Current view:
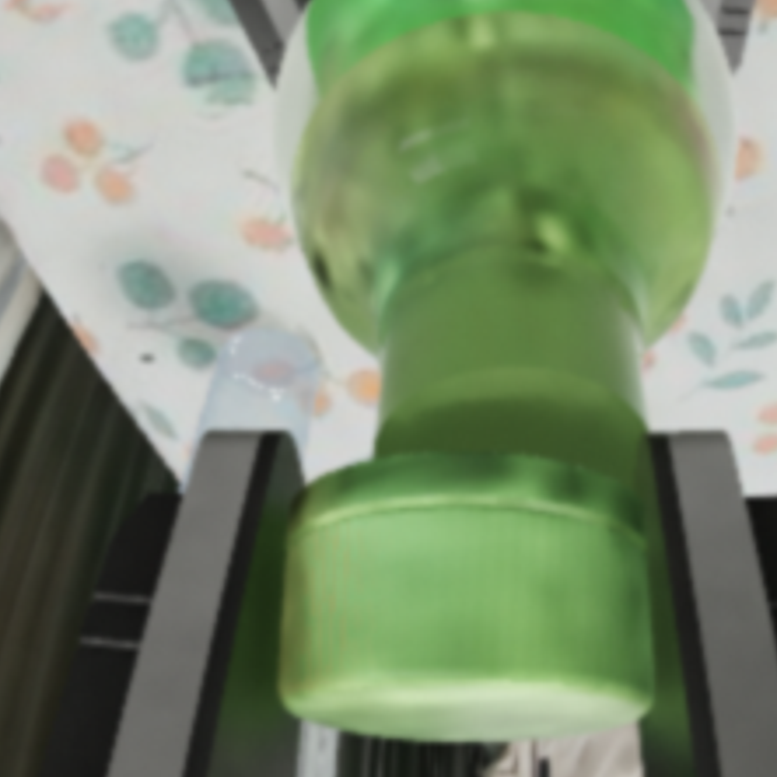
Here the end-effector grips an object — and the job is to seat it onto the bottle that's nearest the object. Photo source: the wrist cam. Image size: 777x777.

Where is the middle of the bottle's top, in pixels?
(513,469)

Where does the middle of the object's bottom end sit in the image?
(467,524)

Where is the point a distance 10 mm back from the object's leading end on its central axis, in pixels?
(466,638)

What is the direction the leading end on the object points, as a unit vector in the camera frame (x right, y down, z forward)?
[0.00, -0.84, 0.54]

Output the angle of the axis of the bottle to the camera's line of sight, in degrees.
50°

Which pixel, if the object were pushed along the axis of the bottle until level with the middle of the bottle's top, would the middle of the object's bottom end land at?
(469,470)

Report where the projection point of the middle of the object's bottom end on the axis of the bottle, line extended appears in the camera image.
(514,523)

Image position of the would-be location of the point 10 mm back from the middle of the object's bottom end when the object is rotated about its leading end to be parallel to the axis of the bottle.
(465,625)

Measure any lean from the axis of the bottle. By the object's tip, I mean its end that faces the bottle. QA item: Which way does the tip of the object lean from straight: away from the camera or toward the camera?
The tip leans 16° toward the camera.

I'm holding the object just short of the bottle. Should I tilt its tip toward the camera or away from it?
Away from the camera.

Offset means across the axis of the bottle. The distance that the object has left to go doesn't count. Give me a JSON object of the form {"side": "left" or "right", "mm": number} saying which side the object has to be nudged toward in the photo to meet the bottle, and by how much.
{"side": "right", "mm": 4}

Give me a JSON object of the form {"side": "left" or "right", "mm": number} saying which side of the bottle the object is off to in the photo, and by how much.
{"side": "left", "mm": 4}
